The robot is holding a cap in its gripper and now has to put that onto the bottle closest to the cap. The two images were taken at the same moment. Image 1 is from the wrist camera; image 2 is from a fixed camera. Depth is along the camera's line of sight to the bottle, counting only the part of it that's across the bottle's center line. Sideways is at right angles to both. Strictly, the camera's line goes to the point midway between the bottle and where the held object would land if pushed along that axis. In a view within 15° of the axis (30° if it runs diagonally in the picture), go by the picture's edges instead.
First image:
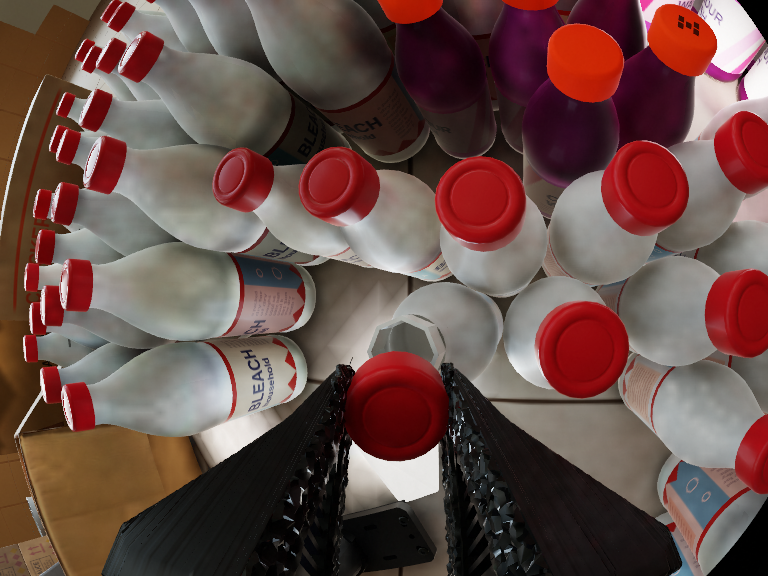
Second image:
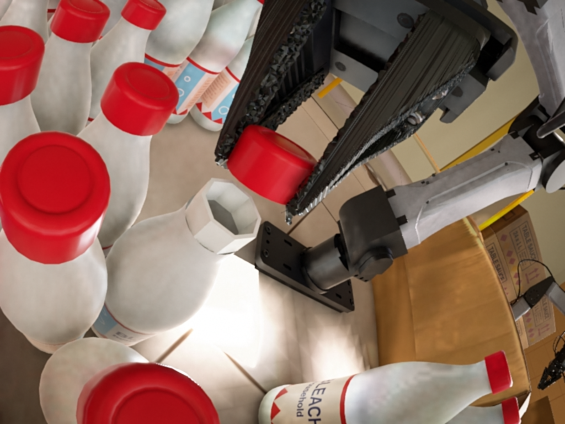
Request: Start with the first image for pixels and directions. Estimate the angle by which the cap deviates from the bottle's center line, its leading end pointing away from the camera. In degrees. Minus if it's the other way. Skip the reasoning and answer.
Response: 13

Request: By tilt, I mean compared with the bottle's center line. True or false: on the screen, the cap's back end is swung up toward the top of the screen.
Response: False

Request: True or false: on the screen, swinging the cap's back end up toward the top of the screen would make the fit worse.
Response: False

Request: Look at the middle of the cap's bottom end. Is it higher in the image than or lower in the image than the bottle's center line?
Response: Lower

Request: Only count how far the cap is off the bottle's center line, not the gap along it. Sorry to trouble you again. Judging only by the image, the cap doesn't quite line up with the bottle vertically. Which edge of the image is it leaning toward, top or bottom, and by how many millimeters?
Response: Bottom, 11.3 mm

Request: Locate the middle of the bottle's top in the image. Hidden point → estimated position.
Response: [401, 353]

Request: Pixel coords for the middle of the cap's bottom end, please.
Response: [396, 398]

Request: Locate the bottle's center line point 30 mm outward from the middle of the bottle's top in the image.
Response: [359, 370]

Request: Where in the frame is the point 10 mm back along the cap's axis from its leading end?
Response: [396, 412]

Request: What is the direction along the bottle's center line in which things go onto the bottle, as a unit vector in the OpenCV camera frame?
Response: [0.38, 0.05, 0.92]

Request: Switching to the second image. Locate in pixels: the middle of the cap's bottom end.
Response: [264, 179]

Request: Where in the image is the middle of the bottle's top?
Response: [233, 207]

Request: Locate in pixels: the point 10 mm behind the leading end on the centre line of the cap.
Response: [279, 155]

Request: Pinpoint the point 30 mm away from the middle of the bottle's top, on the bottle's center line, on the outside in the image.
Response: [301, 149]

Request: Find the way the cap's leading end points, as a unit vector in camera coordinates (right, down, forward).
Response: [-0.50, 0.78, 0.39]

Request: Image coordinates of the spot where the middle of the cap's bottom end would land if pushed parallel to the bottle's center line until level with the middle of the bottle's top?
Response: [249, 193]

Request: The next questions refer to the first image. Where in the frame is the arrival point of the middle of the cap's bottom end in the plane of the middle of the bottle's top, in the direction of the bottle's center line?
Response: [405, 391]
